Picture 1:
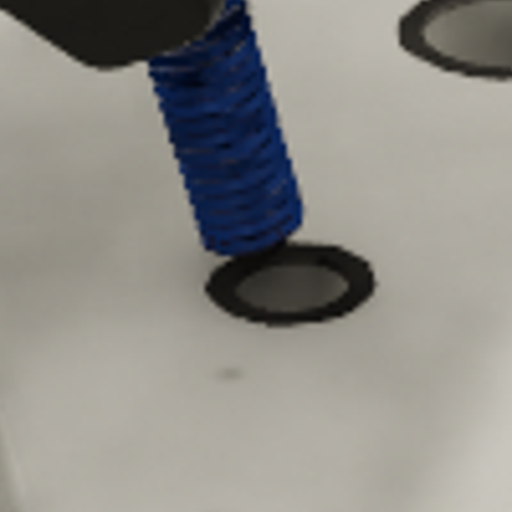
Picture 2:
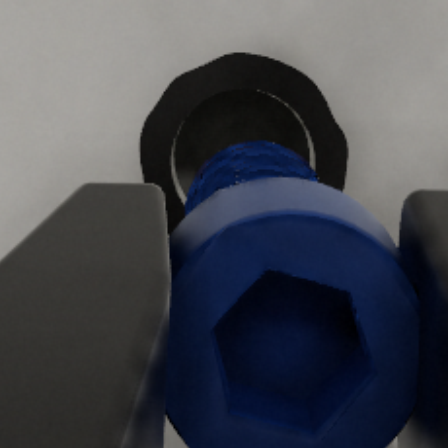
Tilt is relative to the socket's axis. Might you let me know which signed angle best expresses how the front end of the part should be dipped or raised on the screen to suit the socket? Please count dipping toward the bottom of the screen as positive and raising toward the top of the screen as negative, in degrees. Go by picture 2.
+10°
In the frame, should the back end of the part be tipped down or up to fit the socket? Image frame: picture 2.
up
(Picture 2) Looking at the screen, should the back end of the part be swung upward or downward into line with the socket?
upward
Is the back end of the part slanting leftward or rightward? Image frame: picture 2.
It slants rightward.
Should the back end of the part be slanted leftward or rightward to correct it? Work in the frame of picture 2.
It should be slanted leftward.
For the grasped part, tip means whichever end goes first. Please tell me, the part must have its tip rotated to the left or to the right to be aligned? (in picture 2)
To the right.
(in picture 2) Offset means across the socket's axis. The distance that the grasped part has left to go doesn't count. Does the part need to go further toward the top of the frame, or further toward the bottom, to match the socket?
Further toward the top
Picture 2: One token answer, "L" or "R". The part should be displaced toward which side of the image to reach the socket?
L
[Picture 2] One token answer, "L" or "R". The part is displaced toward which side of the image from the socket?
R
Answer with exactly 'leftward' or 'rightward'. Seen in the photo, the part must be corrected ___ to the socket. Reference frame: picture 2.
leftward
